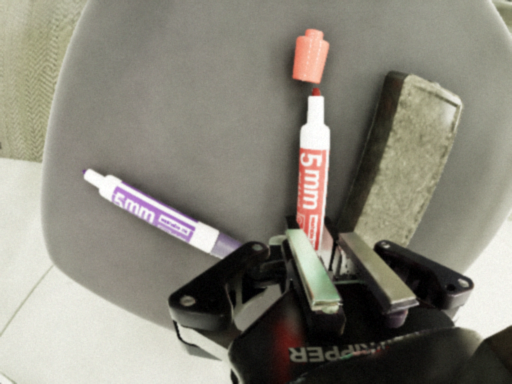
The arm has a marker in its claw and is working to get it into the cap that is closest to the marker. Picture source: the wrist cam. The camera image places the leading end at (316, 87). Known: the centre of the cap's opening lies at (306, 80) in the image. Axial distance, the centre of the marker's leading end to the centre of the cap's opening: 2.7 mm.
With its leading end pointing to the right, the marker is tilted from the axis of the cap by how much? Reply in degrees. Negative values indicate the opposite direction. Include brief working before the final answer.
Leading end at (316, 87)
50 mm back along its center line: (313, 172)
If it were straight, that would be at (299, 167)
The difference has a component of 14.6 px to the right
At about 1.63 px/mm, that's 14.6 / 1.63 = 9.0 mm
Its tail end leans asin(9.0 / 50) = 10° that way, so its leading end points to the left
Answer: -10

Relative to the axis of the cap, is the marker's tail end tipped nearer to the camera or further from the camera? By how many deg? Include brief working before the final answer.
Leading end at (316, 87)
50 mm back along its center line: (313, 172)
If it were straight, that would be at (299, 167)
The difference has a component of 3.0 px nearer to the camera
At about 0.53 px/mm, that's 3.0 / 0.53 = 5.7 mm
Its tail end leans asin(5.7 / 50) = 7° that way, so its leading end points further from the camera
Answer: 7° nearer

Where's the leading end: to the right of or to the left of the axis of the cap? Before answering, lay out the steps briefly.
Leading end at (316, 87), cap at (306, 80)
Gap along the axis ≈ 2.7 mm
Pushed straight in, it lands at (316, 83)
Its miss has a component of 11.1 px to the right
Scale that way ≈ 1.77 px/mm
Offset = 11.1 / 1.77 = 6.3 mm
Answer: Right

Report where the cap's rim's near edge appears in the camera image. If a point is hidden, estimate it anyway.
(305, 80)

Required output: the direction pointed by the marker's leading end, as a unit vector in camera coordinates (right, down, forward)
[-0.01, -0.95, -0.31]

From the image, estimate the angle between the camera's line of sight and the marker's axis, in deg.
84

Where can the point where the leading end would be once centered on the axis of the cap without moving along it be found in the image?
(305, 85)

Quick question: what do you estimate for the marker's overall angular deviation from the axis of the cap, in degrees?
12
